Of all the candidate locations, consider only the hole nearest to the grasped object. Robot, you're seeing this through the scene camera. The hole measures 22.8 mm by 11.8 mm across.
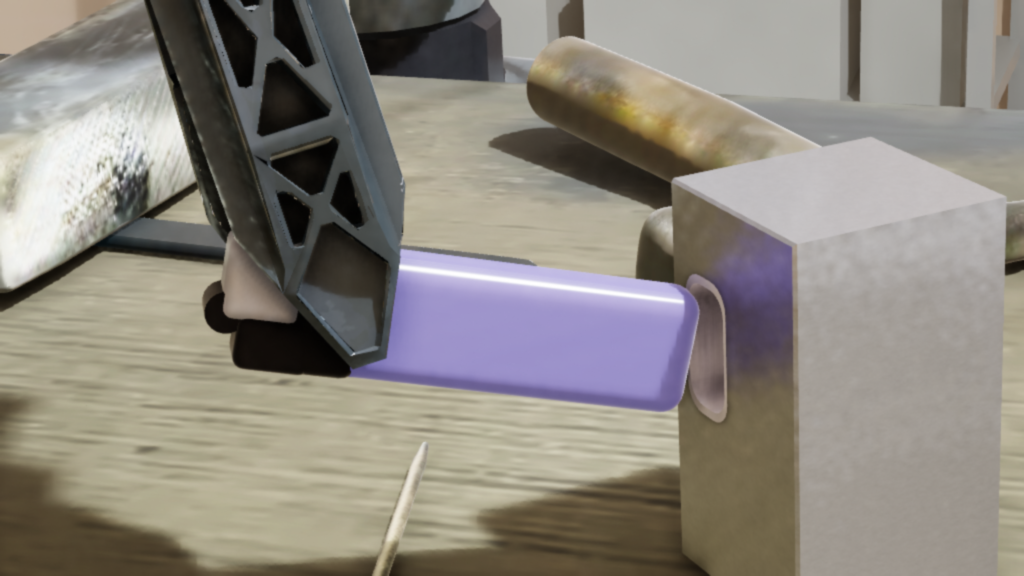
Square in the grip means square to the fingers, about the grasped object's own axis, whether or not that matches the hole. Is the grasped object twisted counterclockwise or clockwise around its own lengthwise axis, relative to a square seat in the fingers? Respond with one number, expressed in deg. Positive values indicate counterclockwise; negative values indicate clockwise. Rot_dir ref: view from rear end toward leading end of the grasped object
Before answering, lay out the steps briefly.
Across its leading end, its midline runs from (677, 405) to (699, 294)
Square in the fingers, that would run from (679, 407) to (697, 293)
So it's rolled about 7° clockwise
=> -7

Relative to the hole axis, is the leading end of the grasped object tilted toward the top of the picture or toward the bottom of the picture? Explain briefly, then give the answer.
Leading end at (688, 350)
50 mm back along its center line: (404, 316)
If it were straight, that would be at (423, 414)
The difference has a component of 101.1 px toward the top of the picture
At about 6.02 px/mm, that's 101.1 / 6.02 = 16.8 mm
Its rear end leans asin(16.8 / 50) = 20° that way, so its leading end points toward the bottom of the picture
=> Down

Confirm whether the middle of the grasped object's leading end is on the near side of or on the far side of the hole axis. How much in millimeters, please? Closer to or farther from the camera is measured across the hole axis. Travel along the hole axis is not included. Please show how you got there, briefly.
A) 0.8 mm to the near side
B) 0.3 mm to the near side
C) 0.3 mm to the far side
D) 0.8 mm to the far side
Leading end at (688, 350), hole at (706, 348)
Gap along the axis ≈ 3.9 mm
Pushed straight in, it lands at (707, 345)
Its miss has a component of 2.1 px to the near side
Scale that way ≈ 2.64 px/mm
Offset = 2.1 / 2.64 = 0.8 mm
=> A

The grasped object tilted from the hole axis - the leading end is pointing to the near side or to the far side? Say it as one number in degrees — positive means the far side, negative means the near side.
-9
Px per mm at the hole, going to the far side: 2.6
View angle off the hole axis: 63 degrees
